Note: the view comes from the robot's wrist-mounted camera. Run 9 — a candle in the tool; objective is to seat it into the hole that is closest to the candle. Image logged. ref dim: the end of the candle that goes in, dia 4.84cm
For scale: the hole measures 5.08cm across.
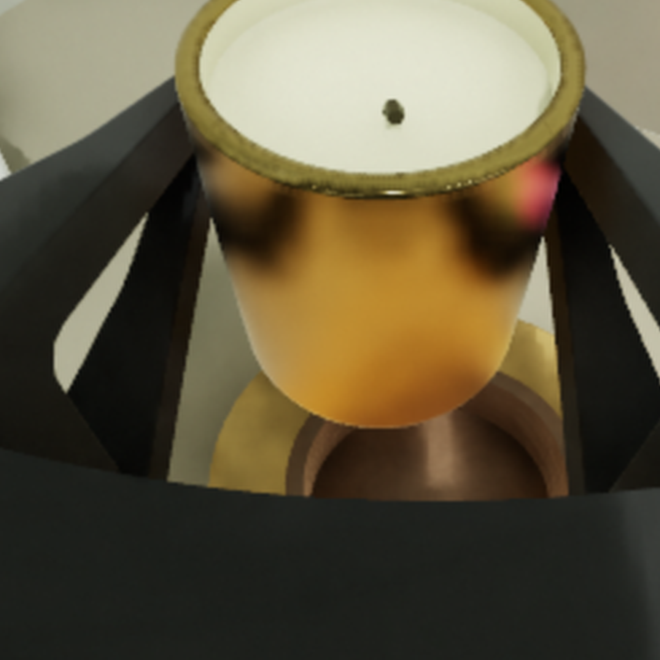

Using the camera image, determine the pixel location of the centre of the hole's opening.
x=436, y=480
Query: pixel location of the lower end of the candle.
x=379, y=319
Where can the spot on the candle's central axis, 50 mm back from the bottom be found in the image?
x=380, y=114
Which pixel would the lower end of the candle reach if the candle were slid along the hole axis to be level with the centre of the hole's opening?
x=378, y=386
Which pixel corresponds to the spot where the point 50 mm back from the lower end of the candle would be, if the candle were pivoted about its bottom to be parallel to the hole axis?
x=384, y=119
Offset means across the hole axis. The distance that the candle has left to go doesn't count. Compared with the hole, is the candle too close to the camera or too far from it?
Too far
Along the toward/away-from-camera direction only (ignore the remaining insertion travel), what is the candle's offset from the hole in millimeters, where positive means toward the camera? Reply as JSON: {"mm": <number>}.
{"mm": -20.4}
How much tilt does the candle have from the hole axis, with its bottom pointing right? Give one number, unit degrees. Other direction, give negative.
1
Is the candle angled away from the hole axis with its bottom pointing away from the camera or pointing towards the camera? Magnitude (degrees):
Towards, 1°
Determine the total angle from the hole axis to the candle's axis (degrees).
1°
